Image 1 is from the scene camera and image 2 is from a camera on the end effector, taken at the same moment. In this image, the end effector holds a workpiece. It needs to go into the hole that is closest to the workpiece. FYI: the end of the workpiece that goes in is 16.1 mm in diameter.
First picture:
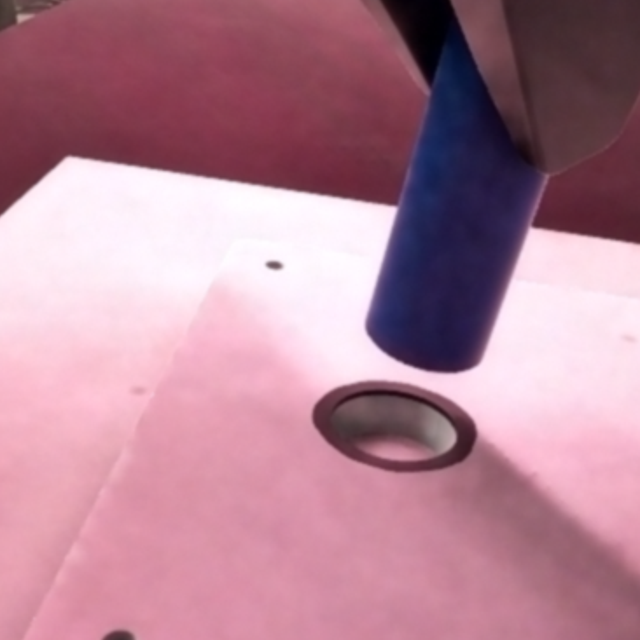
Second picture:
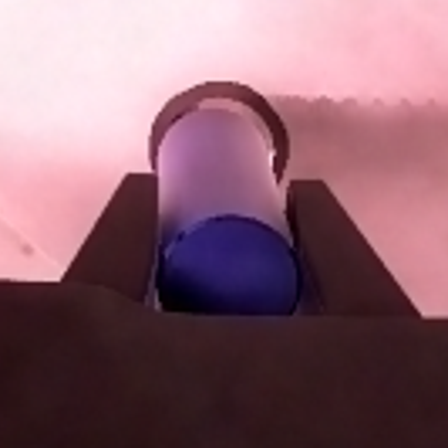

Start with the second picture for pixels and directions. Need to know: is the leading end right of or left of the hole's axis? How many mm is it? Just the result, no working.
Left, 0.6 mm

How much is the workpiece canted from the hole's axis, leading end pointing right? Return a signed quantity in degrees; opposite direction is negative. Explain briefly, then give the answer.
Leading end at [212, 160]
30 mm back along its center line: [221, 226]
If it were straight, that would be at [197, 242]
The difference has a component of 20.1 px right
At about 8.09 px/mm, that's 20.1 / 8.09 = 2.5 mm
Its rear end leans asin(2.5 / 30) = 5° that way, so its leading end points left
Answer: -5

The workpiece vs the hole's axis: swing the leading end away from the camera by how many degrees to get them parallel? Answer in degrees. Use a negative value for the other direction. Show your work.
If it were straight, the workpiece would be seen about 20° from end-on
It's seen about 16° from end-on
Its rear end leans 20 - 16 = 4° closer to the camera, so its leading end points farther from the camera
Answer: -4

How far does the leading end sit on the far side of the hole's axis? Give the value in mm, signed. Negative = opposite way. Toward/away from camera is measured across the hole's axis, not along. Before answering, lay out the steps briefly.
The second picture: leading end at [212, 160], hole at [218, 150]
The first picture: leading end at [423, 340], hole at [394, 423]
Let g be the gap along the axis, d the offset away from the second picture's camera, and s the offset to the right in the second picture
s ≈ -0.6 mm
In the second picture it looks 1.6 mm out along the axis: 0.33 g + 0.94 d = 1.6
In the first picture it looks 11.3 mm out along the axis: 0.84 g - 0.3 d - 0.45 s = 11.3
Solving: g = 12.2 mm, d = -2.6 mm
Answer: -2.6
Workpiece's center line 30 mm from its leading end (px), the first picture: [493, 124]
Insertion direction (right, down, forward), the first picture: [-0.12, 0.88, 0.46]
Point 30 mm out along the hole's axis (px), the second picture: [205, 225]
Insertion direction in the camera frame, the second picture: [0.07, -0.16, 0.98]
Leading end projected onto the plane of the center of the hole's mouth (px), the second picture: [217, 134]
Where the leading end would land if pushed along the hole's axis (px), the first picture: [409, 418]
